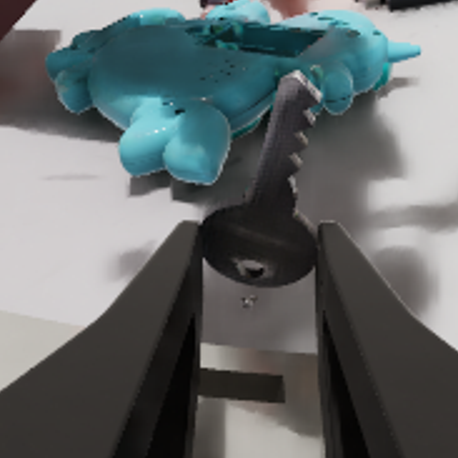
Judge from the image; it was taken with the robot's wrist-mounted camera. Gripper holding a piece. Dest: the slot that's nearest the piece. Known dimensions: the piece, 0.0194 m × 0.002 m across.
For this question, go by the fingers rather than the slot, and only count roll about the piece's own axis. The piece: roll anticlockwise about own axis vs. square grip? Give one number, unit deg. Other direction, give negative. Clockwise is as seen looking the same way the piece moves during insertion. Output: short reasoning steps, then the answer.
Across its leading end, its midline runs from (217, 272) to (278, 287)
Square in the fingers, that would run from (216, 276) to (278, 283)
So it's rolled about 9° clockwise
=> -9
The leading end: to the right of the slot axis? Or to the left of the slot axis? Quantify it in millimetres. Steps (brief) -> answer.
Leading end at (247, 280), slot at (221, 383)
Gap along the axis ≈ 30.1 mm
Pushed straight in, it lands at (224, 385)
Its miss has a component of 3.0 px to the right
Scale that way ≈ 5.18 px/mm
Offset = 3.0 / 5.18 = 0.6 mm
=> 0.6 mm right
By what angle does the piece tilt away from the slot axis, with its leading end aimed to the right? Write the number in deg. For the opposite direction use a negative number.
-1
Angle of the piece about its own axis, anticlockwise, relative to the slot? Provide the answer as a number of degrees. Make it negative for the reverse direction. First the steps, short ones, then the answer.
Across its leading end, its midline runs from (217, 272) to (278, 287)
Matched to the slot, that would run from (216, 276) to (278, 283)
So it's rolled about 9° clockwise
=> -9
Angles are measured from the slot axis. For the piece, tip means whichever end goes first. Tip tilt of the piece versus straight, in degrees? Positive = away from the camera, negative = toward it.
+6°
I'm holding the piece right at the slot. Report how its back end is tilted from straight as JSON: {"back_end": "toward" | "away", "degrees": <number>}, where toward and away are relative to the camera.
{"back_end": "toward", "degrees": 6}
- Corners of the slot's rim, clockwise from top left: (159, 362), (283, 375), (285, 403), (156, 390)
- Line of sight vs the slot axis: 37°
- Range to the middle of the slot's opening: 14.3 cm
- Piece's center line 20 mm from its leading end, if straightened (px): (267, 187)
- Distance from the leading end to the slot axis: 0.6 mm
